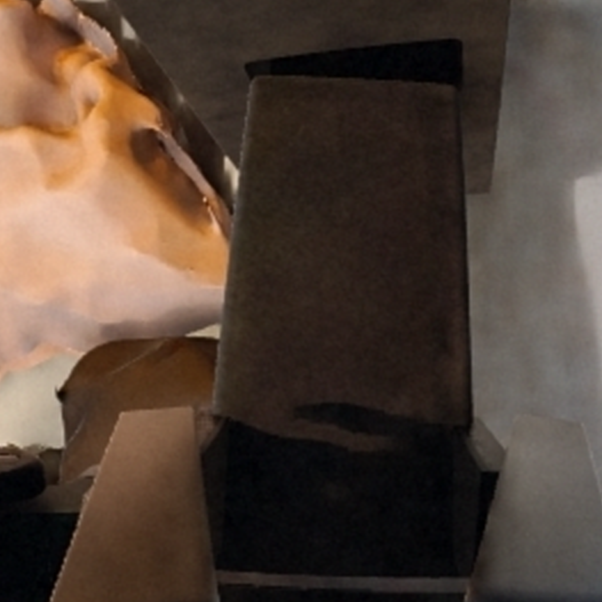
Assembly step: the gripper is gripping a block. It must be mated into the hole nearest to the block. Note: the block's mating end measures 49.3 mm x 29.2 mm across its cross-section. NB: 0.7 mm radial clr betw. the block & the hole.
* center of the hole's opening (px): (359, 81)
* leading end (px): (354, 110)
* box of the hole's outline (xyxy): [240, 37, 463, 121]
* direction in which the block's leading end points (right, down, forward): [0.05, -0.93, 0.36]
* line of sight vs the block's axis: 53°
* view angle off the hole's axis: 59°
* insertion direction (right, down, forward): [-0.04, -0.98, 0.21]
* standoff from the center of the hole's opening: 4 mm
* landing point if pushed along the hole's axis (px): (353, 96)
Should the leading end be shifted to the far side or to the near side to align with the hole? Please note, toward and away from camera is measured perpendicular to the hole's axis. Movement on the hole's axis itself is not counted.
near side
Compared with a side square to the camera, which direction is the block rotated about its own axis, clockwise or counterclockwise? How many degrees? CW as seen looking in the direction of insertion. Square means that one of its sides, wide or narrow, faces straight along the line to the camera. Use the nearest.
0°
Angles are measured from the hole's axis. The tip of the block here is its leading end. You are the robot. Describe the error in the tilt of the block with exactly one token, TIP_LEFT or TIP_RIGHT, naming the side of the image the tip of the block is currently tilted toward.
TIP_RIGHT
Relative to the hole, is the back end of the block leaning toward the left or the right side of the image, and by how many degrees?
Toward the left side, 4 degrees
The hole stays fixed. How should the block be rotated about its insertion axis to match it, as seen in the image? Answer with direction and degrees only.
counterclockwise 10 degrees
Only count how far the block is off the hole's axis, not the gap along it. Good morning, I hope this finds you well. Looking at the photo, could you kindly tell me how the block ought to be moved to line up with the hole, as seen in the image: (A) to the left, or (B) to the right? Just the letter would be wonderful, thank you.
B
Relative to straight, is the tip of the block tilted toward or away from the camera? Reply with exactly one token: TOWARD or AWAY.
AWAY
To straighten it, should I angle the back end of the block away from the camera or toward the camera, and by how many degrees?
Away from the camera, 9 degrees
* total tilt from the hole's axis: 10°
